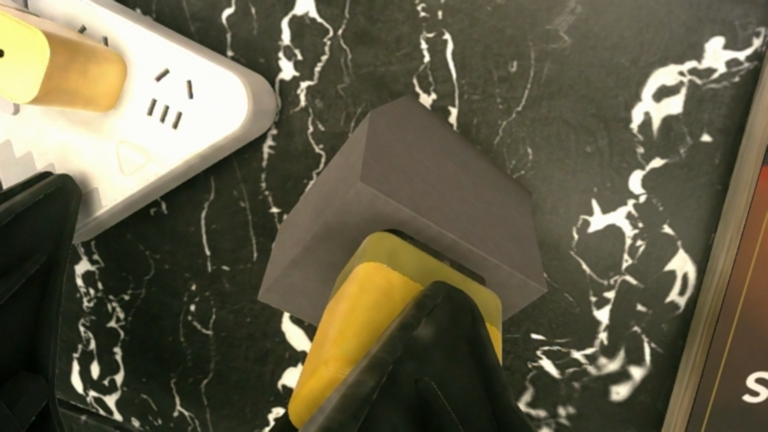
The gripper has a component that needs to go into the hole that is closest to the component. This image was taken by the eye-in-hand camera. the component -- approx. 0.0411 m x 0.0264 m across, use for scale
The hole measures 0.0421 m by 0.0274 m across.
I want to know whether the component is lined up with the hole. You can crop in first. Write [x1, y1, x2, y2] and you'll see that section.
[280, 40, 630, 390]
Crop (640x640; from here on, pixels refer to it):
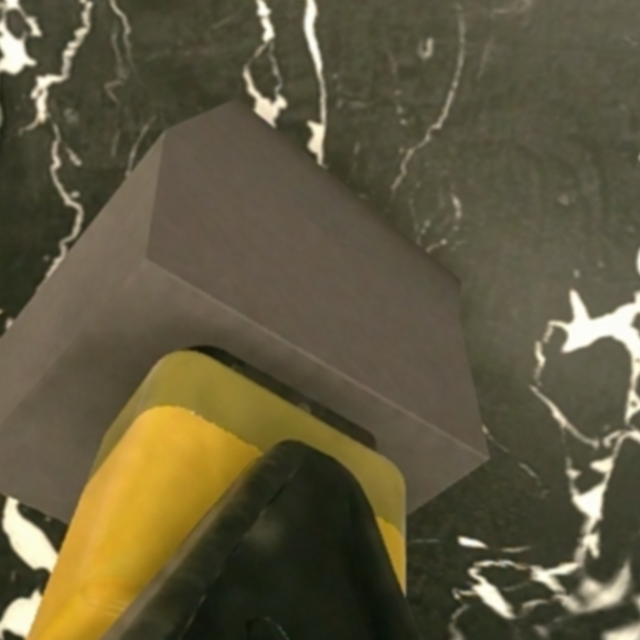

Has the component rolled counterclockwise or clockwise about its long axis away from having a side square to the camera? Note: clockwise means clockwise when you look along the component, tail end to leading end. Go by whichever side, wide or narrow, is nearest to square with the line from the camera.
clockwise

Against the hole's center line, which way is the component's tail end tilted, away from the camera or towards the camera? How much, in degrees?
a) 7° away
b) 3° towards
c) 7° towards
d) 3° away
c

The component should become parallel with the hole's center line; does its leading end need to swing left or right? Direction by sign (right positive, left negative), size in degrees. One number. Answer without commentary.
-7

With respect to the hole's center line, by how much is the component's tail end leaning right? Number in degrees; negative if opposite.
-7

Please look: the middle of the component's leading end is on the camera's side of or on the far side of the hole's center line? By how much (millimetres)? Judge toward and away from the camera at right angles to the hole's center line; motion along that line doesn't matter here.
camera's side, 15 mm

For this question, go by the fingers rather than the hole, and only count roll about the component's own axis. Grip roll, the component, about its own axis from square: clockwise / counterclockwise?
counterclockwise

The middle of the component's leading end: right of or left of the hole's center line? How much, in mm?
right, 3 mm

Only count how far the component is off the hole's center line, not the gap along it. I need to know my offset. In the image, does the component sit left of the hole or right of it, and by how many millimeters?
Right of it, 3 mm

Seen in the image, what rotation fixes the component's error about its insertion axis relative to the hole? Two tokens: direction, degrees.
clockwise 6

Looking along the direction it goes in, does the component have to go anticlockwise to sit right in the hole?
No

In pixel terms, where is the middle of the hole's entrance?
(248, 434)

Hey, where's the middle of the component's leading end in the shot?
(265, 391)

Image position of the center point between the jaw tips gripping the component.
(174, 502)

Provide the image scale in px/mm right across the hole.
5.7

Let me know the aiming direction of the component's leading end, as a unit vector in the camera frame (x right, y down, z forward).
[0.18, -0.55, 0.81]

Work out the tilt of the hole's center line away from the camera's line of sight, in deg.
48°

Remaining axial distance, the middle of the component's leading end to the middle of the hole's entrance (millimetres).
4 mm

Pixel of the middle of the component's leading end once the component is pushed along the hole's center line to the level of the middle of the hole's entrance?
(265, 372)

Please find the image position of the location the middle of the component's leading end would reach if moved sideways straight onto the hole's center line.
(248, 453)
